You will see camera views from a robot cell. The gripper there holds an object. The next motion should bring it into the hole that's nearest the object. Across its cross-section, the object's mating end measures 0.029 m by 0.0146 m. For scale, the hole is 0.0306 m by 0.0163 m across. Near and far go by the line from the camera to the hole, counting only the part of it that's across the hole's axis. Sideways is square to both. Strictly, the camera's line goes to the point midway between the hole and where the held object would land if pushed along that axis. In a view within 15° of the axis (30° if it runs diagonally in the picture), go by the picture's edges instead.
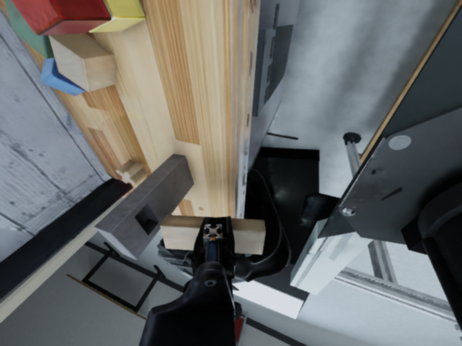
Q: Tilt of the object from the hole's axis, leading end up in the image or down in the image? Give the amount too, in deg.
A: down, 13°
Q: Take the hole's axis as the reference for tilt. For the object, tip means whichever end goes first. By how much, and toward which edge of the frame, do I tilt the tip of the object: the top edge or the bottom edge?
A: 13° toward the top edge
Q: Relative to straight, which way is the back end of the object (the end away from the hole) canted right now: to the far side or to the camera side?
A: Far side
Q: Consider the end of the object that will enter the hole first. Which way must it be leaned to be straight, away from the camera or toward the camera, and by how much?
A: Away from the camera, 11°
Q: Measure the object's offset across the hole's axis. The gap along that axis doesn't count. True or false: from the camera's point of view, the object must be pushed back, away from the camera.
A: False
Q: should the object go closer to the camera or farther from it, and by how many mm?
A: closer to the camera, 3.5 mm
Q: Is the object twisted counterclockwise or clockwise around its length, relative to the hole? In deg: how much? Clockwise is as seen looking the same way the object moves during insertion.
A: clockwise, 13°
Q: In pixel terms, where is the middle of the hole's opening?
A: [147, 219]
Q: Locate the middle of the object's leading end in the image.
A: [165, 231]
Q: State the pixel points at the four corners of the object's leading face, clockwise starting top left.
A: [166, 214], [171, 236], [165, 248], [159, 225]
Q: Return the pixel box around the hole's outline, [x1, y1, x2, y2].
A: [134, 203, 159, 235]
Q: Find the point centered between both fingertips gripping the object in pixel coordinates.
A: [217, 233]
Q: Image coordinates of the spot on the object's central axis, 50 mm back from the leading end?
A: [219, 235]
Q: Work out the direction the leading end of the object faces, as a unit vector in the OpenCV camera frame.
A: [-1.00, -0.05, 0.07]
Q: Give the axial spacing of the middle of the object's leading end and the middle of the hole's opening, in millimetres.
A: 21.3 mm
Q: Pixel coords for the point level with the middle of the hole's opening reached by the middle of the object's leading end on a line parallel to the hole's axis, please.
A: [147, 225]
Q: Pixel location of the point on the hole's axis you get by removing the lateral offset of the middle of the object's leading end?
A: [165, 225]
